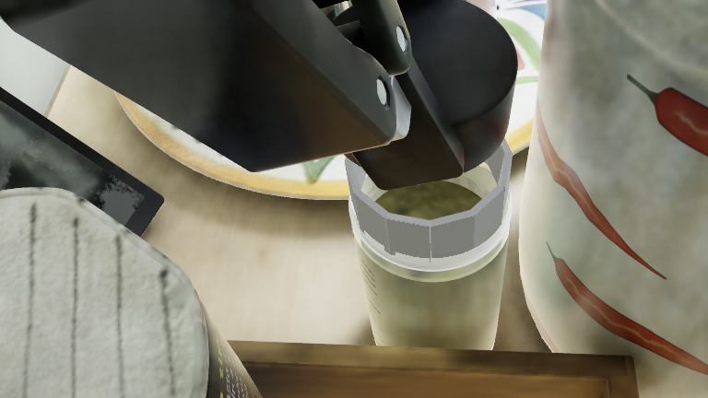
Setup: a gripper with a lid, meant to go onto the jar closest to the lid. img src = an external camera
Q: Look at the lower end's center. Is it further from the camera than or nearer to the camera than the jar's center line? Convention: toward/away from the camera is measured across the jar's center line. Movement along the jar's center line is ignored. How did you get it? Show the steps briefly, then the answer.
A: Lower end at (414, 108), jar at (427, 156)
Gap along the axis ≈ 6.9 mm
Pushed straight on, it lands at (415, 125)
Its miss has a component of 31.4 px further from the camera
Scale that way ≈ 2.86 px/mm
Offset = 31.4 / 2.86 = 11.0 mm
Final answer: further

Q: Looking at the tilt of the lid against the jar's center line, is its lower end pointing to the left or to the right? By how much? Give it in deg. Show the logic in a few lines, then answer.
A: Lower end at (414, 108)
20 mm back along its center line: (416, 51)
If it were straight, that would be at (410, 53)
The difference has a component of 5.9 px to the right
At about 4.13 px/mm, that's 5.9 / 4.13 = 1.4 mm
Its tail end leans asin(1.4 / 20) = 4° that way, so its lower end points to the left
Final answer: left, 4°

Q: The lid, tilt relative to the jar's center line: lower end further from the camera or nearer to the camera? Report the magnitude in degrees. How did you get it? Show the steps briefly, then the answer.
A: If it were straight, the lid would be seen about 42° from end-on
It's seen about 43° from end-on
Its tail end leans 43 - 42 = 1° further from the camera, so its lower end points nearer to the camera
Final answer: nearer, 1°
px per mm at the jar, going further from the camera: 3.0
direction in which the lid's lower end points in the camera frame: [0.04, 0.59, 0.81]
